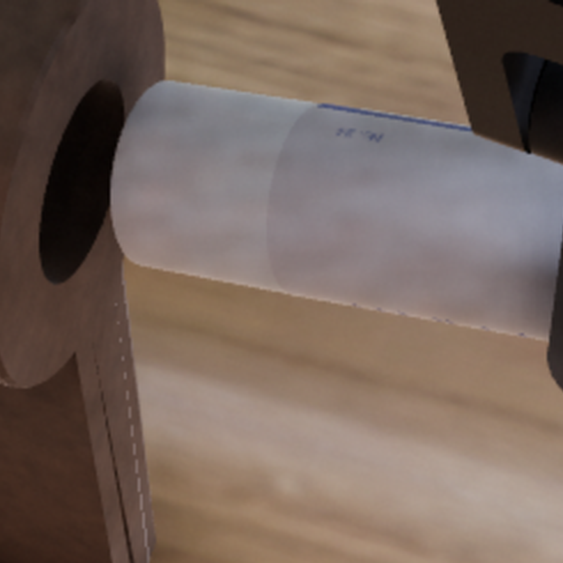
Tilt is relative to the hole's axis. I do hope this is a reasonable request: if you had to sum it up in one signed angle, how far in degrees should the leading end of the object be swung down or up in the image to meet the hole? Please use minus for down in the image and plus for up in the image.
+6°

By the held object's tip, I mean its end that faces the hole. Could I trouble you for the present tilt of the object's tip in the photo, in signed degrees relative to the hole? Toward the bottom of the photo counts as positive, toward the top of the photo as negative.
+6°

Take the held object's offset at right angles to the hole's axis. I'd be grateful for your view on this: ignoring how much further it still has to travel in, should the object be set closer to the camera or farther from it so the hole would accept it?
closer

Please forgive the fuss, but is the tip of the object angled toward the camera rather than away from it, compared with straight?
No

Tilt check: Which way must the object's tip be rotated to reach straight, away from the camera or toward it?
The tip must be rotated 10° toward the camera.

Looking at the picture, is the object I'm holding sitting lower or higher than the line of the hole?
higher

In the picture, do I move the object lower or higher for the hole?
Move it lower in the picture.

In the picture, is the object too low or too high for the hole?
It's too high in the picture.
